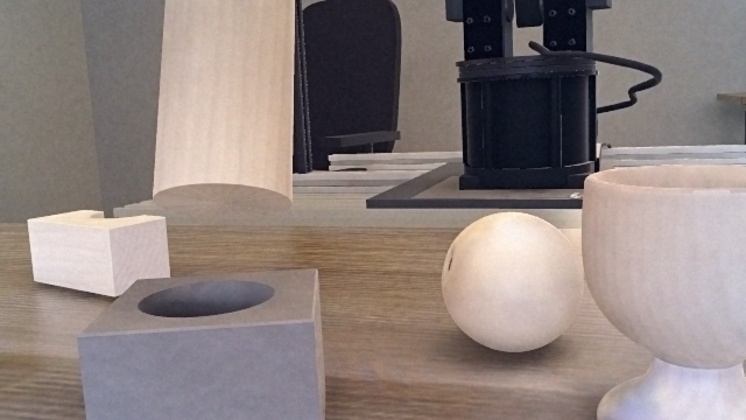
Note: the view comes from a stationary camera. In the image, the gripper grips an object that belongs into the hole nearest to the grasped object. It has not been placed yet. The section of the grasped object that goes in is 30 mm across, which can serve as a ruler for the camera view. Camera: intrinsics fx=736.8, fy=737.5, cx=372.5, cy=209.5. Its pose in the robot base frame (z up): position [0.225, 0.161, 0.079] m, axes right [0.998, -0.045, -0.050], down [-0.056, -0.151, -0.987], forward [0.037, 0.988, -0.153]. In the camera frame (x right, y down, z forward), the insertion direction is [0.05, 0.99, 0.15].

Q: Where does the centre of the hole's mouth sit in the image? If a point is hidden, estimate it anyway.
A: (207, 297)
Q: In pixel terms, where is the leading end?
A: (223, 203)
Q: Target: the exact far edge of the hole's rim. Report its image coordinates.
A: (207, 281)
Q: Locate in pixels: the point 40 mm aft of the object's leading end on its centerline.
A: (229, 38)
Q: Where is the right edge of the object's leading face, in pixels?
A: (291, 205)
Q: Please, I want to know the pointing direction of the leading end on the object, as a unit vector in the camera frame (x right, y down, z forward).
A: [0.02, 0.97, -0.25]
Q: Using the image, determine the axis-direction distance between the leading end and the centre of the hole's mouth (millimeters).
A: 22.5 mm
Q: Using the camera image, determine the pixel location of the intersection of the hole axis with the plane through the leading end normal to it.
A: (199, 201)
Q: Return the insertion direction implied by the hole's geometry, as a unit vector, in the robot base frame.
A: [0.00, 0.00, -1.00]
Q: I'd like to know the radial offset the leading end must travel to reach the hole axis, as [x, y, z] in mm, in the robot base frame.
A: [-6.3, 5.4, 0.0]
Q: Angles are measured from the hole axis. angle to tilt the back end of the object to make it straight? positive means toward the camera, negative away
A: +23°
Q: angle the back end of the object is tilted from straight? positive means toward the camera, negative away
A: -23°
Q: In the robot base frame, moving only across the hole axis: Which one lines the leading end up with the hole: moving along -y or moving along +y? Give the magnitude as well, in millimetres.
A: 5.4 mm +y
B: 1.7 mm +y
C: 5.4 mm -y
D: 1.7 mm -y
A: A
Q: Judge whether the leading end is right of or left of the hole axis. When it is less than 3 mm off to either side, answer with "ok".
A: right
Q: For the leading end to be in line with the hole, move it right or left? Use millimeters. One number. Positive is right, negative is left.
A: -5.3
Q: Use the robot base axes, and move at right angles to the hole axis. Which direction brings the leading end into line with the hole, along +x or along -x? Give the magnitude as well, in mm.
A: -x, 6.3 mm
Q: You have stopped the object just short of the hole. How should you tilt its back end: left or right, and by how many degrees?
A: Left, 7°
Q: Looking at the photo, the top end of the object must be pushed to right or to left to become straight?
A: left
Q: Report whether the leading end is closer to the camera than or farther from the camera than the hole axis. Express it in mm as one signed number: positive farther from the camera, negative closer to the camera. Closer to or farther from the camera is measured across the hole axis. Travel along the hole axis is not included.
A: -6.5
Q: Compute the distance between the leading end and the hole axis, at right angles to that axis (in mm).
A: 8.3 mm
